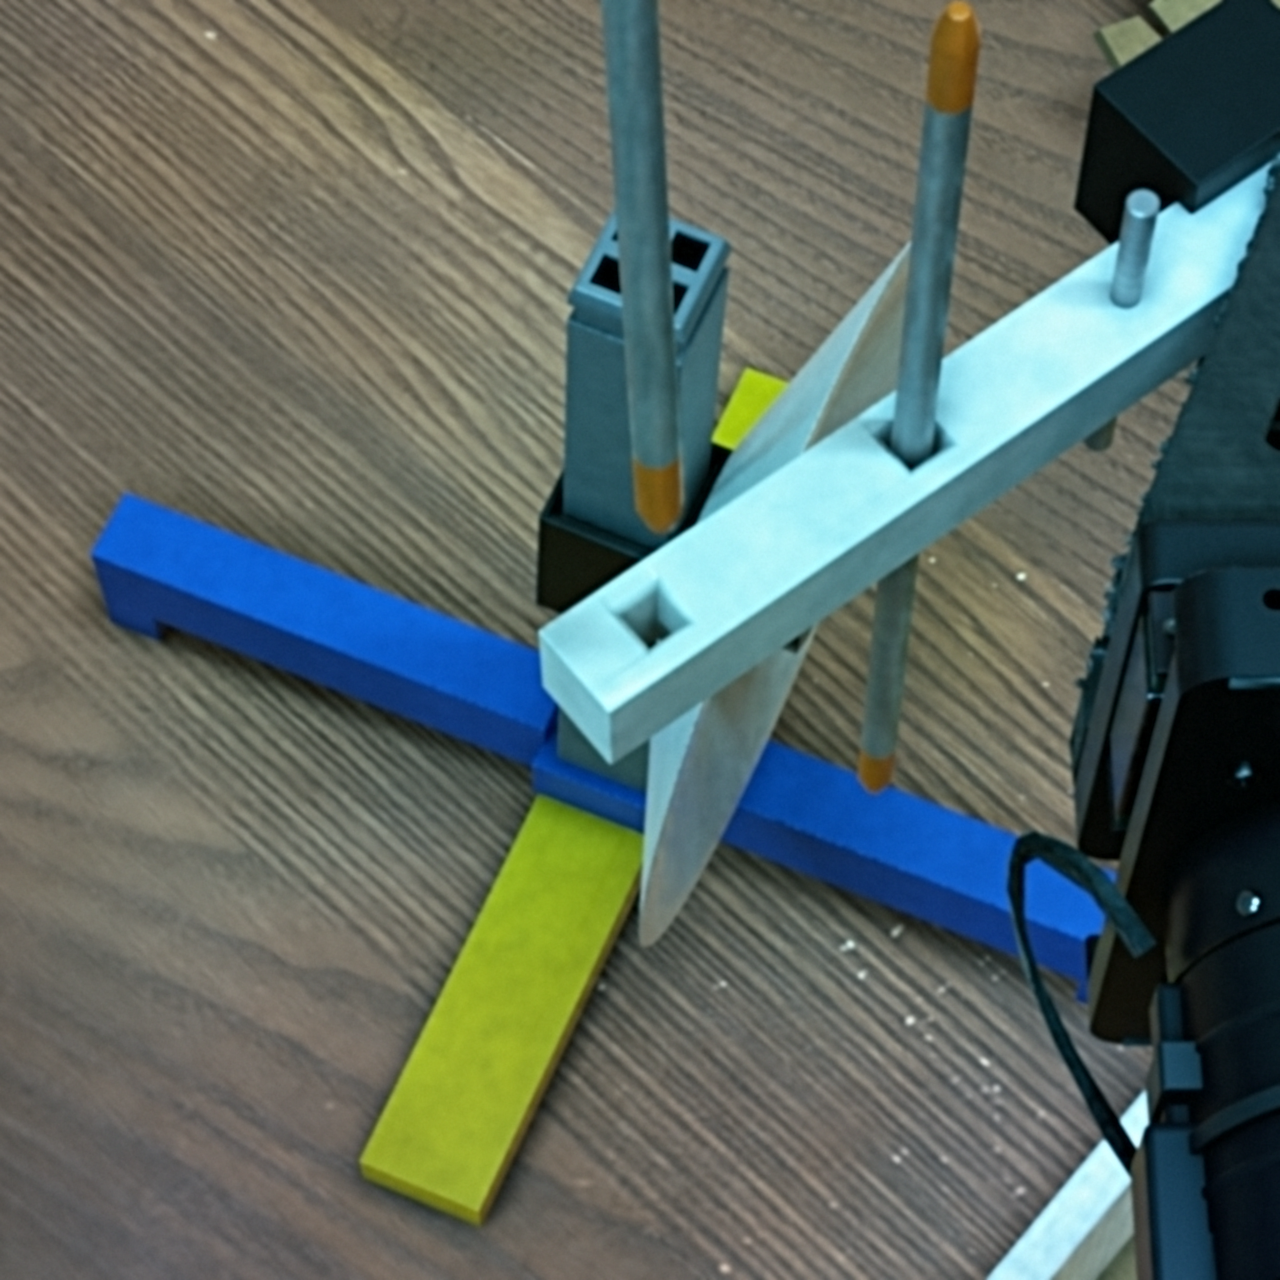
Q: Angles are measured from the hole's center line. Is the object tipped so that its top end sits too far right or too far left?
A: left
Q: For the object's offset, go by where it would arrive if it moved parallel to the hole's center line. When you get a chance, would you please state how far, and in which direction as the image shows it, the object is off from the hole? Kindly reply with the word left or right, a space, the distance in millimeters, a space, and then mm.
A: right 0.8 mm
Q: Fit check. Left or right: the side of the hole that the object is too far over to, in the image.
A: Right
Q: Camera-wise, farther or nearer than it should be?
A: Nearer
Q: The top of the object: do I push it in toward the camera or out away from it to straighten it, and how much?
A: In toward the camera, 7 degrees
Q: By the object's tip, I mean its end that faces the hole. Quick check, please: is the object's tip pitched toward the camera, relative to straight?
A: Yes
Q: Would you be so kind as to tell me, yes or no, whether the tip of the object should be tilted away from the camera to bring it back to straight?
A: Yes
